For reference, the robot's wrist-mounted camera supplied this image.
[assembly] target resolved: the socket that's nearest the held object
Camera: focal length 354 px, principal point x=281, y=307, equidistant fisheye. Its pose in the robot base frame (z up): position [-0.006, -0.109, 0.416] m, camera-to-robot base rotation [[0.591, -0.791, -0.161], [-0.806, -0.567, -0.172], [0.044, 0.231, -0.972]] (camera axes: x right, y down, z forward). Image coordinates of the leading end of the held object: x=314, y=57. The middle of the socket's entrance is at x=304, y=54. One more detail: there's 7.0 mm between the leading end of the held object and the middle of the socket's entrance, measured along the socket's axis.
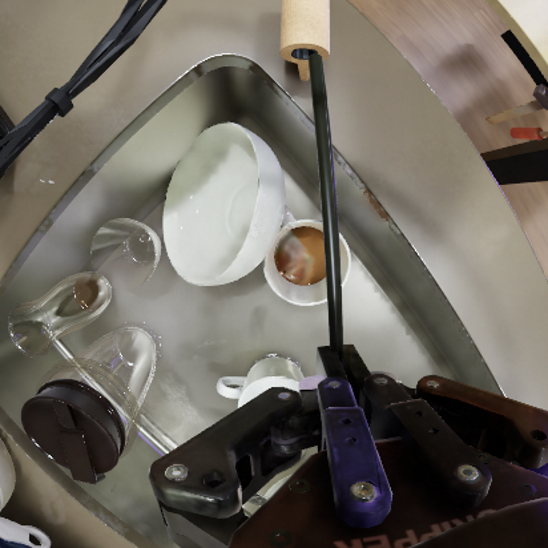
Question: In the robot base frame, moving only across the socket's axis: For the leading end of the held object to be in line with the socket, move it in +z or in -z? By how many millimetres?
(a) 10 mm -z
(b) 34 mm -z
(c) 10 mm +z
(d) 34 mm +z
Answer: a
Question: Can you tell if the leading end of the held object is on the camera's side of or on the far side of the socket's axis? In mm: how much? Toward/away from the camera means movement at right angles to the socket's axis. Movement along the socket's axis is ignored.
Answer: 10 mm to the camera's side
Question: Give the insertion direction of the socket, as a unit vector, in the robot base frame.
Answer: [0.82, 0.57, 0.00]
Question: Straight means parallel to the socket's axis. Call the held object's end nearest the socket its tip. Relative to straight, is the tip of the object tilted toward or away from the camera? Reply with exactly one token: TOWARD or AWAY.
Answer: AWAY
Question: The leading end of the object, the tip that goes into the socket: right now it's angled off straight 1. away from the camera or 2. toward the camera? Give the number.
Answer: 1
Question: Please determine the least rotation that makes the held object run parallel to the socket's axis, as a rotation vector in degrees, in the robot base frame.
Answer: [8, -11, -4]
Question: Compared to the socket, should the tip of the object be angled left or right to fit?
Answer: Right.
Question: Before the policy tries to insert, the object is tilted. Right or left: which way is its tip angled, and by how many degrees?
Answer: Left, 5 degrees
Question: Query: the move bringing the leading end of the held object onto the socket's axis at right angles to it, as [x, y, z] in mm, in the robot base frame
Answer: [-2.7, 3.9, -10.4]
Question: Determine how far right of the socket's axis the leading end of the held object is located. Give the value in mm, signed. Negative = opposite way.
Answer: +6
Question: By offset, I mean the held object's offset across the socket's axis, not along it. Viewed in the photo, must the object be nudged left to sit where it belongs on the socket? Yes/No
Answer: Yes
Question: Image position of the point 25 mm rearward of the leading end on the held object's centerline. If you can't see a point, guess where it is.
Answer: x=318, y=91
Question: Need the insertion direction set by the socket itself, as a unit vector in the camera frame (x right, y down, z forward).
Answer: [0.03, -0.97, -0.23]
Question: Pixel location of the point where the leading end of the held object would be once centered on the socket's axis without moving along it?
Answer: x=304, y=64
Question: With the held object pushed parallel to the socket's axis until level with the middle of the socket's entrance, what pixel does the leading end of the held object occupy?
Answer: x=315, y=47
